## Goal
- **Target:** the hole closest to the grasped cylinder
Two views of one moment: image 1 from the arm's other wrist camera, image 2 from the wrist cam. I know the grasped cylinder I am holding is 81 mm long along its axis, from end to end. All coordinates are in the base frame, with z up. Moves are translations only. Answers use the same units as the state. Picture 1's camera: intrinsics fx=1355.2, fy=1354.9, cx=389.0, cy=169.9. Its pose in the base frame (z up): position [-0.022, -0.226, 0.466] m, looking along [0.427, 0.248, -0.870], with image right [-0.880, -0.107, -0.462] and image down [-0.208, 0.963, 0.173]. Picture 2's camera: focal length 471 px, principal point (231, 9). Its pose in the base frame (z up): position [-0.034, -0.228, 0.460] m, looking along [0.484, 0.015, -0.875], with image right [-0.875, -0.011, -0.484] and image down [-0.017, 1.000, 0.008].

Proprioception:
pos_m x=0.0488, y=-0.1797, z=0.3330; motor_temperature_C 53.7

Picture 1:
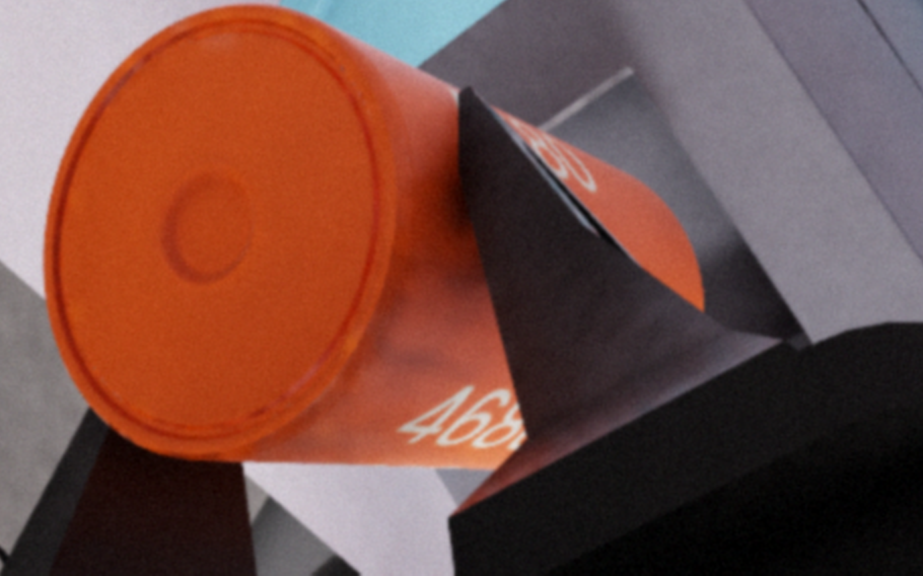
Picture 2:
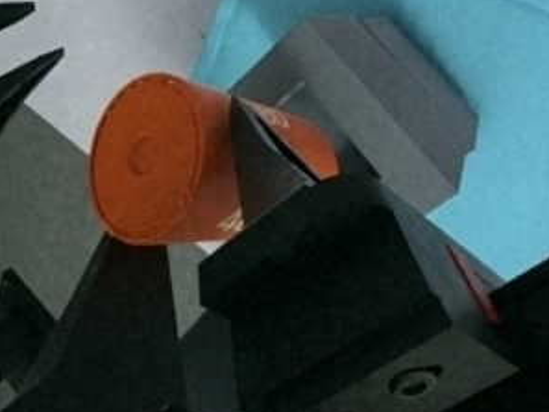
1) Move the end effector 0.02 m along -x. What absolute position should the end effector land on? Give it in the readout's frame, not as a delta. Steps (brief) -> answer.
Now at x=0.0488, y=-0.1797, z=0.3330
Move by x=-0.0200, y=0.0000, z=0.0000
x: 0.0488 - 0.0200 = 0.0288
y: -0.1797 + 0.0000 = -0.1797
z: 0.3330 + 0.0000 = 0.3330
=> x=0.0288, y=-0.1797, z=0.3330
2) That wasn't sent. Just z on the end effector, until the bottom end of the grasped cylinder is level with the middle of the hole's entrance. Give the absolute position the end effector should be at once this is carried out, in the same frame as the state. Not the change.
x=0.0488, y=-0.1797, z=0.3158
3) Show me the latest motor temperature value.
53.7 C
